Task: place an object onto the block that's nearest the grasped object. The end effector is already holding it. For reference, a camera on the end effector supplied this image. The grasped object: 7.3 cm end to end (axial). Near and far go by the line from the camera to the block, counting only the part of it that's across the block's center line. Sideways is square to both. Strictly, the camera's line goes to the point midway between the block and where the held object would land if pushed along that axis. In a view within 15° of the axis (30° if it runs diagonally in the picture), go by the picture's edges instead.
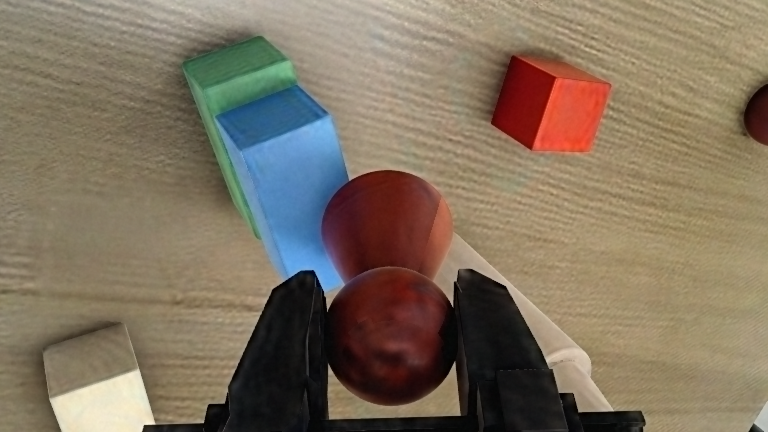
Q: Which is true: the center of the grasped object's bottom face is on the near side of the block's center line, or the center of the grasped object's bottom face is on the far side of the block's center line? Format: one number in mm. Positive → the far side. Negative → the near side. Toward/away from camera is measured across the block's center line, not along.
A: +12.6
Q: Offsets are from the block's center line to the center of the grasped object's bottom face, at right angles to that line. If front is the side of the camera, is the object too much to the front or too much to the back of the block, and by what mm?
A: Too much to the back, 12.6 mm.
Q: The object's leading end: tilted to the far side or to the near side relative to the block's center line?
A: Far side
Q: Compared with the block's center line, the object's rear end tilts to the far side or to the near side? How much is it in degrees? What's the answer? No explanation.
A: Near side, 18.2°
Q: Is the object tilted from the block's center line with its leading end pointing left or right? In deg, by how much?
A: Right, 17.7°
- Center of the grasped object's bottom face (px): [387, 229]
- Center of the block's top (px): [313, 216]
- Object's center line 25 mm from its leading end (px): [388, 270]
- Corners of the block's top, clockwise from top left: [240, 151], [332, 113], [375, 270], [296, 307]
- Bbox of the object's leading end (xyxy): [321, 168, 452, 286]
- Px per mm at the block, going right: 3.3
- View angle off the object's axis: 26.0°
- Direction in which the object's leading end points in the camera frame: [-0.01, -0.42, 0.91]
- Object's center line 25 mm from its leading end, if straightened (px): [426, 271]
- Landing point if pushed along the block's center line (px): [369, 211]
